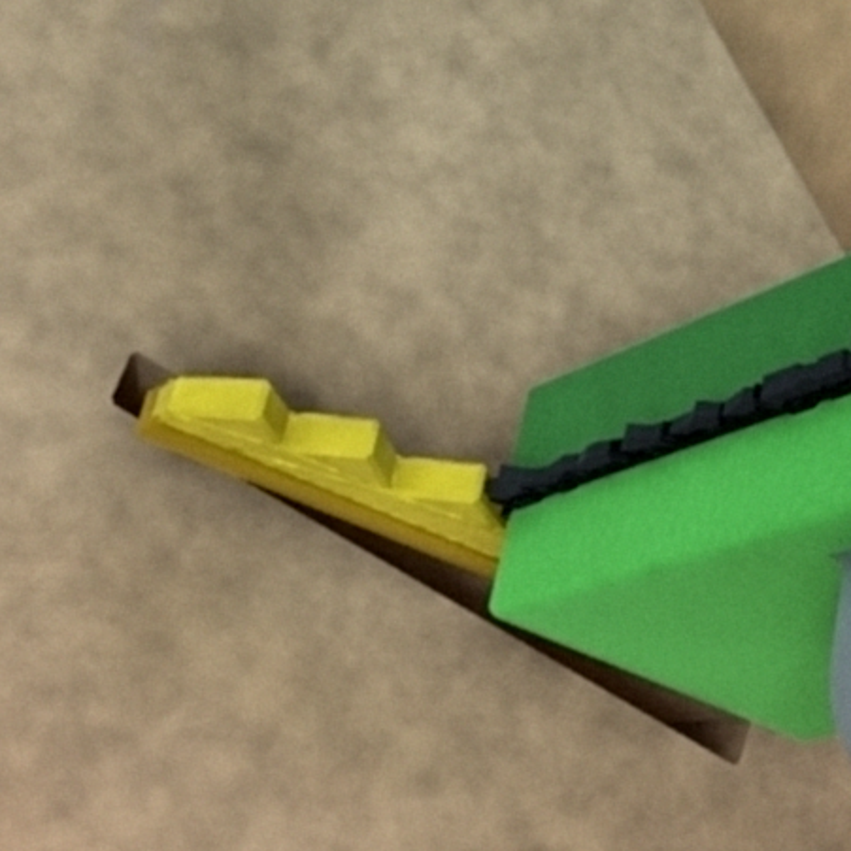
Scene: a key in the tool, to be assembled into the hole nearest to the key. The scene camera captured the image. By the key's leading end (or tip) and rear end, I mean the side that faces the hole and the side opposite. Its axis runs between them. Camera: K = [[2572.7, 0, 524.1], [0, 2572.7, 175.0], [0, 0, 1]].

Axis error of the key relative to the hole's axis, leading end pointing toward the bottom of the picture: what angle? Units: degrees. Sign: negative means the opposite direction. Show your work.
Leading end at [506, 561]
10 mm back along its center line: [593, 532]
If it were straight, that would be at [603, 541]
The difference has a component of 11.0 px toward the top of the picture
At about 17.51 px/mm, that's 11.0 / 17.51 = 0.6 mm
Its rear end leans asin(0.6 / 10) = 3° that way, so its leading end points toward the bottom of the picture
Answer: 3
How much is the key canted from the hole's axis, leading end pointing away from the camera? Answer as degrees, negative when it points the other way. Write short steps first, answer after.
Leading end at [506, 561]
10 mm back along its center line: [593, 532]
If it were straight, that would be at [603, 541]
The difference has a component of 7.7 px nearer to the camera
At about 13.85 px/mm, that's 7.7 / 13.85 = 0.6 mm
Its rear end leans asin(0.6 / 10) = 3° that way, so its leading end points further from the camera
Answer: 3
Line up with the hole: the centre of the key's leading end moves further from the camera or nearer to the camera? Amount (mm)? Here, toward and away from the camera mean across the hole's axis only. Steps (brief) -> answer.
Leading end at [506, 561], hole at [452, 570]
Gap along the axis ≈ 6.7 mm
Pushed straight in, it lands at [447, 574]
Its miss has a component of 5.8 px nearer to the camera
Scale that way ≈ 13.27 px/mm
Offset = 5.8 / 13.27 = 0.4 mm
Answer: Further, 0.4 mm
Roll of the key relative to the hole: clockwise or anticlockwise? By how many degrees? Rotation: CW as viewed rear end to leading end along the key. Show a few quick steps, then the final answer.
Across its leading end, its midline runs from [501, 585] to [511, 538]
Matched to the hole, that would run from [498, 584] to [514, 540]
So it's rolled about 6° anticlockwise
Answer: Anticlockwise, 6°
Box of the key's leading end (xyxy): [132, 388, 835, 717]
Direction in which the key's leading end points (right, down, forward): [-0.51, 0.29, 0.81]
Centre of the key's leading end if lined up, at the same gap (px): [511, 557]
